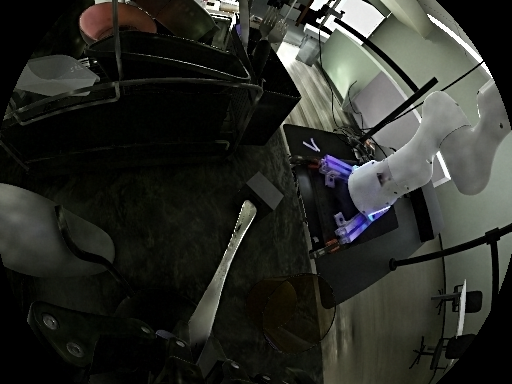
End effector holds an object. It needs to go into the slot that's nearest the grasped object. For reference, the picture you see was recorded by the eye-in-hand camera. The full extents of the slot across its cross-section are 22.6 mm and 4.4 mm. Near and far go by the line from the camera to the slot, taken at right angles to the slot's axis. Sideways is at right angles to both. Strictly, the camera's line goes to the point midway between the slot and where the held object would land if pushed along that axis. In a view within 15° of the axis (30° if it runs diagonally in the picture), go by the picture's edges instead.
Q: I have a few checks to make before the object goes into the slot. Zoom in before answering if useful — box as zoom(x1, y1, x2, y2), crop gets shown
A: zoom(190, 170, 290, 270)
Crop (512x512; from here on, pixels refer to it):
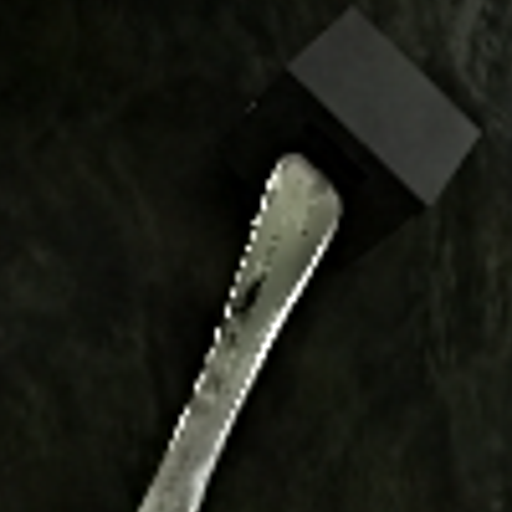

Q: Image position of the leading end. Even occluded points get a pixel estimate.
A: [315, 172]

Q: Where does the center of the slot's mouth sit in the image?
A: [335, 153]

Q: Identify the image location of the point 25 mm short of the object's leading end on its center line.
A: [290, 230]

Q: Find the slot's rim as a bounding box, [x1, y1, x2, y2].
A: [304, 122, 367, 184]

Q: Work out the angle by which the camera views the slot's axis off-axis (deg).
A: 46

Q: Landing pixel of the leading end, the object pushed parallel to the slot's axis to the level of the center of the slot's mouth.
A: [339, 145]

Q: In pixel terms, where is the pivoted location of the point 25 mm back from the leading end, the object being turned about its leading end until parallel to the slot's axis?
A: [264, 229]

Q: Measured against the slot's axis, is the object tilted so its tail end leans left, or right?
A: Right

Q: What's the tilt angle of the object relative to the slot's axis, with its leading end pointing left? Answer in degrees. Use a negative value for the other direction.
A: 11

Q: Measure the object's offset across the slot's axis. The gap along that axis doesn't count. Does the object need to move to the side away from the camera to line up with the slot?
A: Yes

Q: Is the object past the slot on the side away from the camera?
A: No

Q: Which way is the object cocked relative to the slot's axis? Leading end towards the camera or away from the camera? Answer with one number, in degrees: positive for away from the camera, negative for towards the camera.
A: 12

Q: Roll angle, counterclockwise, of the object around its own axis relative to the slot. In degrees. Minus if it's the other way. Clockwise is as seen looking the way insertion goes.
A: -7
